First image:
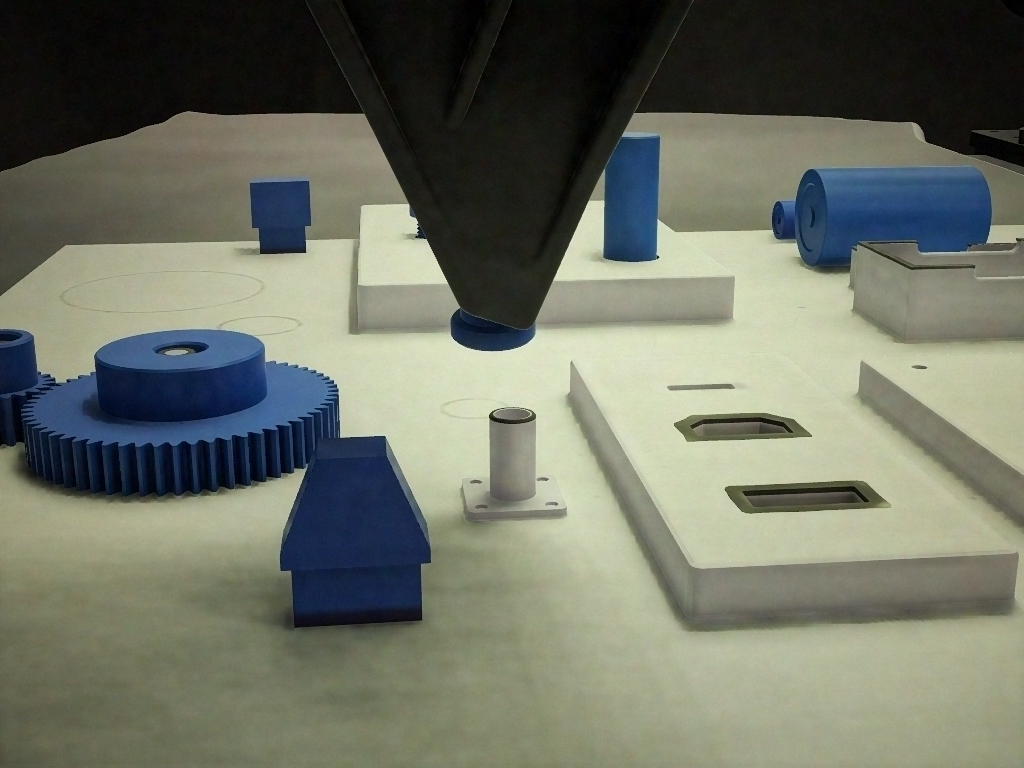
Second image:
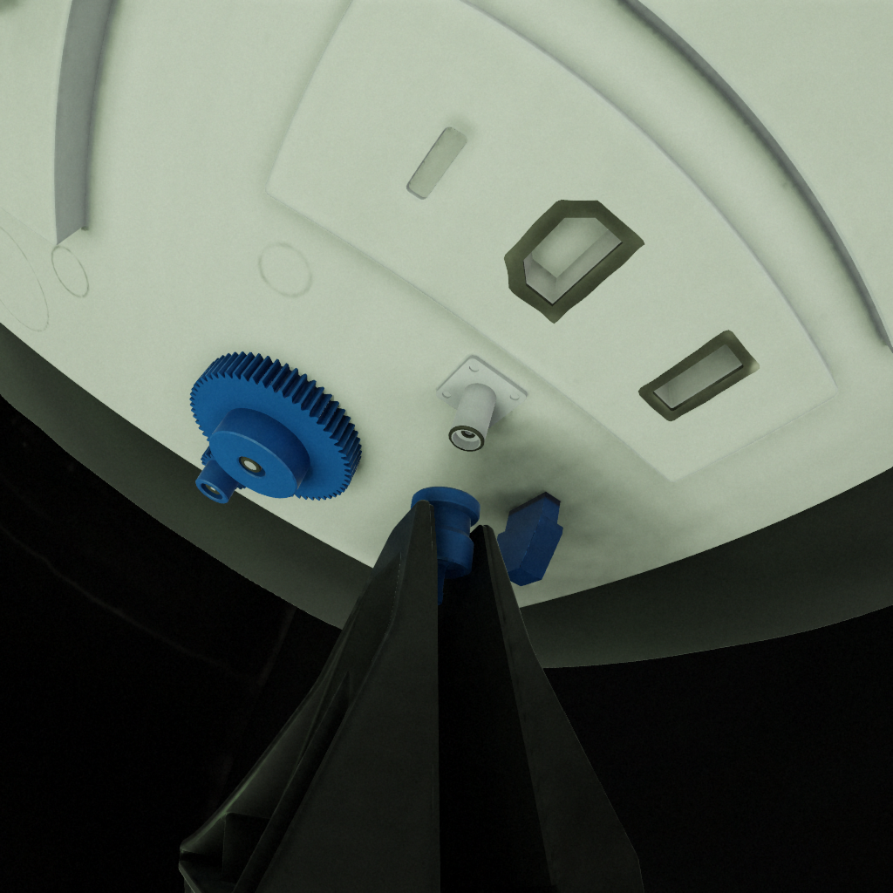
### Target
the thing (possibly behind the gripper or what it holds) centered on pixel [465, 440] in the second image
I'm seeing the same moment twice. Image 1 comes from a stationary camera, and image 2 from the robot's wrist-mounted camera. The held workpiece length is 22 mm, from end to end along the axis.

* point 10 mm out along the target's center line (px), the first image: [512, 359]
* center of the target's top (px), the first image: [512, 413]
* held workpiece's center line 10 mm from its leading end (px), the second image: [440, 545]
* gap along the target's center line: 15 mm
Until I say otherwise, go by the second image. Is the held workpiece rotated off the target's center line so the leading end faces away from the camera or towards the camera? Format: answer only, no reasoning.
towards
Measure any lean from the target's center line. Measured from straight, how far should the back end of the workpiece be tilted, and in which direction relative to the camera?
4.7°, toward the camera
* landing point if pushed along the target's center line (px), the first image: [493, 416]
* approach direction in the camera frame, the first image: [0.00, 0.96, 0.28]
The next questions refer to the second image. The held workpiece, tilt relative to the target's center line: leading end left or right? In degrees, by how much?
left, 8.5°
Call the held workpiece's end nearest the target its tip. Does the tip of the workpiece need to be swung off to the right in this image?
Yes.
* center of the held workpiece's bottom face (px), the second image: [446, 501]
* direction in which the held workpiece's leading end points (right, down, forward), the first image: [0.00, 0.90, 0.44]
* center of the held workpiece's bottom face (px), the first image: [493, 334]
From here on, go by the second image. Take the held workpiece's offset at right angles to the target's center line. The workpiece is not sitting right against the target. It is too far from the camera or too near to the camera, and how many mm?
Too far from the camera, by 4 mm.
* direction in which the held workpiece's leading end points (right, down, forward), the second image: [0.13, -0.83, 0.55]
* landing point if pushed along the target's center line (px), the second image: [462, 450]
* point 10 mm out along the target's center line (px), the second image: [455, 474]
